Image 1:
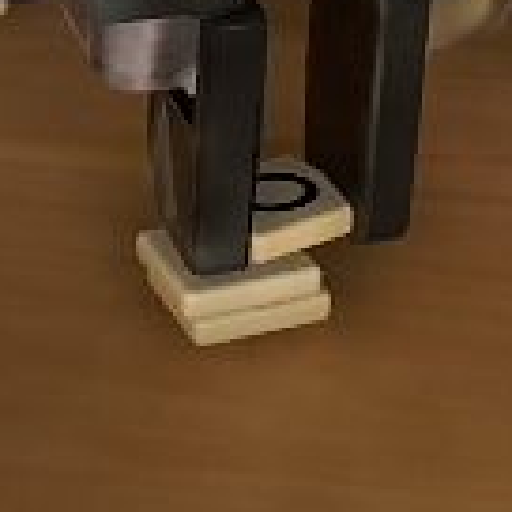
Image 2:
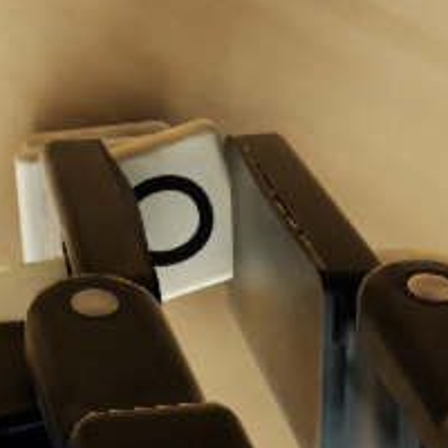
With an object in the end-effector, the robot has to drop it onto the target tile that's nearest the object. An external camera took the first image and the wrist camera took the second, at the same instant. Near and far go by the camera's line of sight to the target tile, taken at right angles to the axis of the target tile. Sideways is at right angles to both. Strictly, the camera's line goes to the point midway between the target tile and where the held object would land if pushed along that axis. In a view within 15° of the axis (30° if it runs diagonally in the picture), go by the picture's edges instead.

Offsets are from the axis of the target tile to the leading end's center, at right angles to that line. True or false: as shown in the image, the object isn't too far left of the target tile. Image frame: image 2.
True
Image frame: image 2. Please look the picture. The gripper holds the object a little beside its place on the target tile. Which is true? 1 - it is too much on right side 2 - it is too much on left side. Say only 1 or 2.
1
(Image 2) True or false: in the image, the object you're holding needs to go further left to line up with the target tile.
True
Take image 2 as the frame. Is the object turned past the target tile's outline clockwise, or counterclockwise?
counterclockwise
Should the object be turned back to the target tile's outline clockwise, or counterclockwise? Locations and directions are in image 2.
clockwise
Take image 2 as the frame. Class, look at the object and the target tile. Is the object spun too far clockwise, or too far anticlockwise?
anticlockwise
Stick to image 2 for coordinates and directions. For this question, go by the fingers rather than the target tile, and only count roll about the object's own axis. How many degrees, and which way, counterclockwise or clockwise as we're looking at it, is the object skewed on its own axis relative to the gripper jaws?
16 degrees counterclockwise
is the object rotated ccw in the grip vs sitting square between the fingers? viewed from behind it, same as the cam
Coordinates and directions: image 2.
yes
